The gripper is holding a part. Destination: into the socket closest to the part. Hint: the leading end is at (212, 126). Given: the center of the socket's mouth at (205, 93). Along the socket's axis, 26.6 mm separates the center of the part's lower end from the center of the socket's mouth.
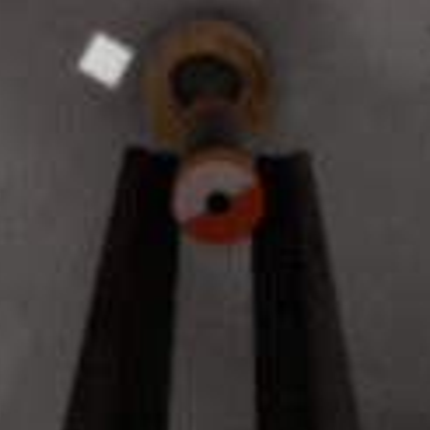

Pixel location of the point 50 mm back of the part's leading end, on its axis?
(216, 187)

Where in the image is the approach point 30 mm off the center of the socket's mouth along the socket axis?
(203, 123)

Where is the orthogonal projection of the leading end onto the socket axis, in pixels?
(203, 119)

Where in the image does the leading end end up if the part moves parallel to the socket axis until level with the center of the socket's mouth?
(212, 99)

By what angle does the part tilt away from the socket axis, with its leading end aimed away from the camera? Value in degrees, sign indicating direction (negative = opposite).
+6

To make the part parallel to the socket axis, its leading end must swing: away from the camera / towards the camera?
Towards

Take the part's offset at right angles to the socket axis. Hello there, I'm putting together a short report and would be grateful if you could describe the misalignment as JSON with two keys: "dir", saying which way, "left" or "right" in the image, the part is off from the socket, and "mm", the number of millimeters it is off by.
{"dir": "right", "mm": 2.7}

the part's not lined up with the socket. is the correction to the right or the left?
to the left
